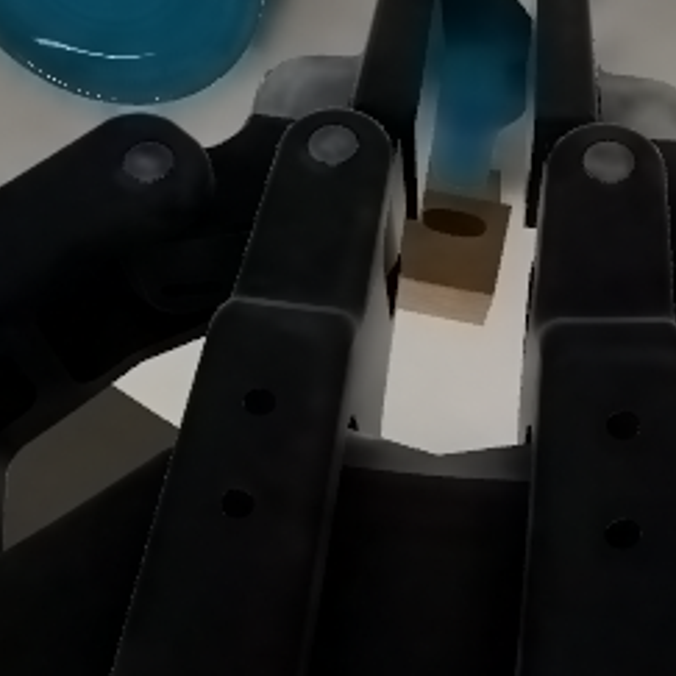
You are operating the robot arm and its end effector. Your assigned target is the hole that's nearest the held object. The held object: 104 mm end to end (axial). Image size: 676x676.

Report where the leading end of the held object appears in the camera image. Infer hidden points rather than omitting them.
x=459, y=184
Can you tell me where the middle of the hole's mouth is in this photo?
x=453, y=222
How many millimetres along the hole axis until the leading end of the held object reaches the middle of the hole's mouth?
1.8 mm
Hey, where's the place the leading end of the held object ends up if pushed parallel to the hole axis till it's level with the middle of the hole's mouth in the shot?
x=458, y=186
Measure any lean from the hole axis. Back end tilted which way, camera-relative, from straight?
Toward the camera.
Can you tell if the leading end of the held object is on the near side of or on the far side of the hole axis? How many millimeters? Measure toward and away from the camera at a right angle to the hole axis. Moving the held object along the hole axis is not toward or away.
far side, 8.8 mm
